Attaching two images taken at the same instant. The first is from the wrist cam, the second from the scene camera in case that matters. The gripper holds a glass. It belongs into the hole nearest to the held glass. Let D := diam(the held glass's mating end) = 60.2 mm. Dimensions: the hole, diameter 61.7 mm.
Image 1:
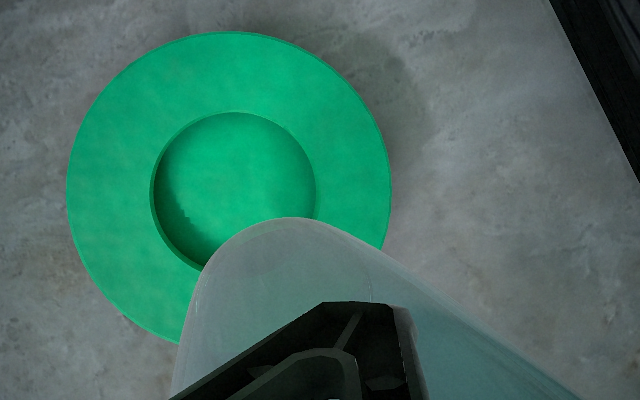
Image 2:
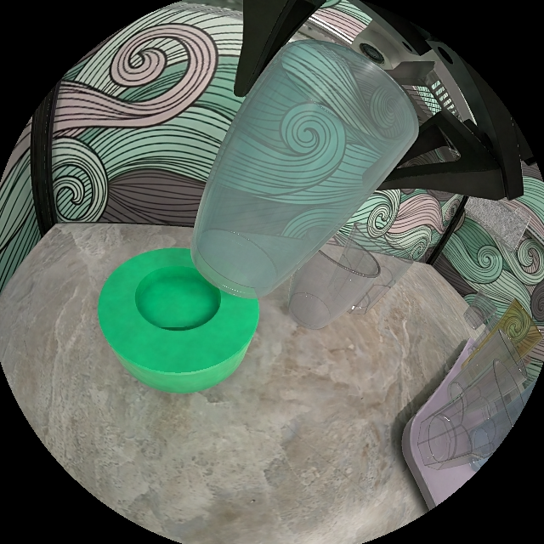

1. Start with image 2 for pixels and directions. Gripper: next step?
Swing the glass's tail end 14 deg left, pivoting on its leading end. Move the glass 34.3 mm left. Then push it straight in.
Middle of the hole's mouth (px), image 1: (237, 195)
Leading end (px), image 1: (284, 299)
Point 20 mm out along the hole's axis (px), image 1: (238, 198)
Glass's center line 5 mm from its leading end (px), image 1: (287, 307)
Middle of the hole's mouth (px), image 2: (177, 293)
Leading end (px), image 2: (233, 263)
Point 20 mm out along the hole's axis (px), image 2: (177, 270)
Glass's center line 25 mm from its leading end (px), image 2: (253, 230)
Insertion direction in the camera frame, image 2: [-0.30, 0.77, 0.56]
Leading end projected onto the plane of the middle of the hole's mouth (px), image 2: (225, 299)
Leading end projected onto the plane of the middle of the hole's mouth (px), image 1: (275, 279)
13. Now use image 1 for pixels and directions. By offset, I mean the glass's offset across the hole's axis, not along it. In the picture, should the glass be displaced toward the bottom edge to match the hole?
No
